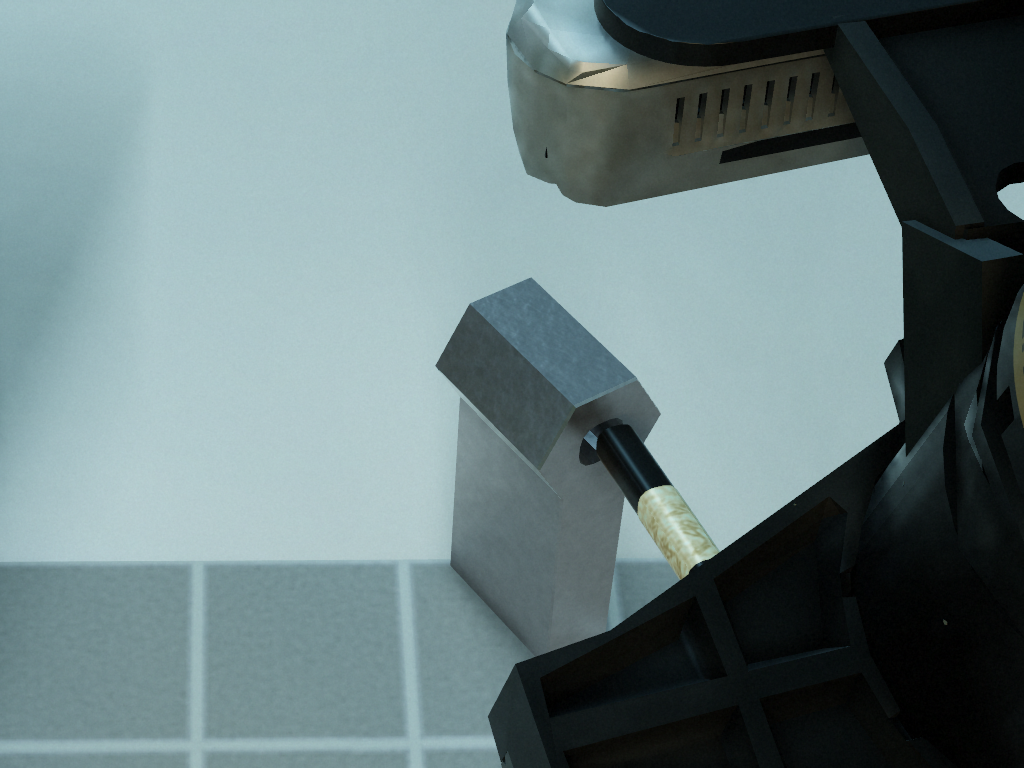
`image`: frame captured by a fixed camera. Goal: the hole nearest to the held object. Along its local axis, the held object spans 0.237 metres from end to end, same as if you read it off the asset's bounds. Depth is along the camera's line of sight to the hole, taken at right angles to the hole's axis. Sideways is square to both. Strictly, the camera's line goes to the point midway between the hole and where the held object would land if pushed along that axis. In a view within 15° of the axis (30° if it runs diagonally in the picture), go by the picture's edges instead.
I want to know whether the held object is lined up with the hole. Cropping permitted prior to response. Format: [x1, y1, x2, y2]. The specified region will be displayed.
[550, 370, 720, 540]
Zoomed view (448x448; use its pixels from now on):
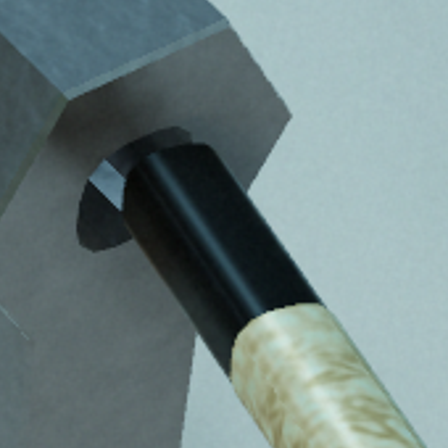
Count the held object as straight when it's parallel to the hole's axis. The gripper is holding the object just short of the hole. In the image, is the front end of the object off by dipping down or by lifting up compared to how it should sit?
up
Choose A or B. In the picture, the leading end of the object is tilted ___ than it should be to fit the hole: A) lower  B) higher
B
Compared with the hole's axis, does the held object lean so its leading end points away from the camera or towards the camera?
away
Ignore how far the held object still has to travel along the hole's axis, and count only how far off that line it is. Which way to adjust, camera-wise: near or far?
Far.
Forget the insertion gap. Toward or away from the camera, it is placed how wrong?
Too much toward the camera
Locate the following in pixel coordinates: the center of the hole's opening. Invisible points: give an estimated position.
[135, 189]
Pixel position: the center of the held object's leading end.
[168, 183]
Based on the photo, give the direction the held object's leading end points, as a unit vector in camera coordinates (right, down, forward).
[-0.37, -0.56, 0.74]
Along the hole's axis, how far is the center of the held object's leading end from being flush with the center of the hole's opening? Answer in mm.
2.9 mm
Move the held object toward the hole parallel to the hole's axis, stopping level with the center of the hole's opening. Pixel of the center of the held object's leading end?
[142, 157]
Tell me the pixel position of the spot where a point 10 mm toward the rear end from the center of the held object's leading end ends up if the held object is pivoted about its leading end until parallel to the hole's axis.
[259, 273]
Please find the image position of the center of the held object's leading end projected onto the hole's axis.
[161, 214]
